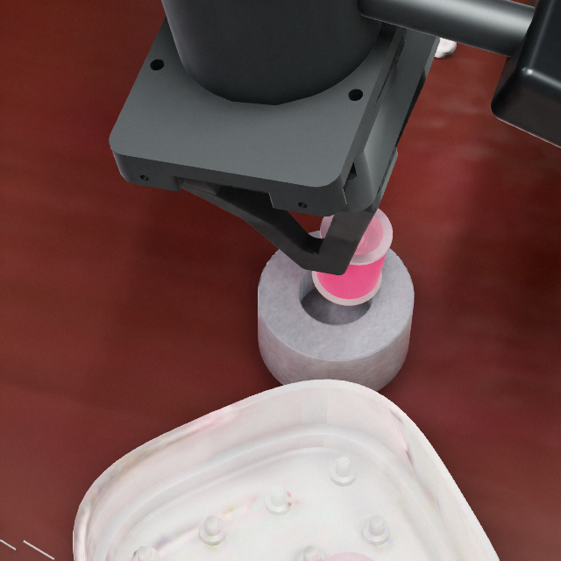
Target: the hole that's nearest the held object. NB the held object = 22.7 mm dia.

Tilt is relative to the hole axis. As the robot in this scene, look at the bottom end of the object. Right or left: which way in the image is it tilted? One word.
left
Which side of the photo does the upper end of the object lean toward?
The right.
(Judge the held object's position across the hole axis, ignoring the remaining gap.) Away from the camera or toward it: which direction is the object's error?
Away from the camera.
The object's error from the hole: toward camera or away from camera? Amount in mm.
Away from camera, 4 mm.
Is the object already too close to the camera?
No
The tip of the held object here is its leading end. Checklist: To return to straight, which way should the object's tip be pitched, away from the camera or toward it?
The tip should be pitched 3° toward the camera.
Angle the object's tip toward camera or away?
toward
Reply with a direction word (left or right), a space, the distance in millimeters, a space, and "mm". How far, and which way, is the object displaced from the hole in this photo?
right 3 mm
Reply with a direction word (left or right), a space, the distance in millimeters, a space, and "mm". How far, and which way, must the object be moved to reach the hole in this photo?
left 3 mm
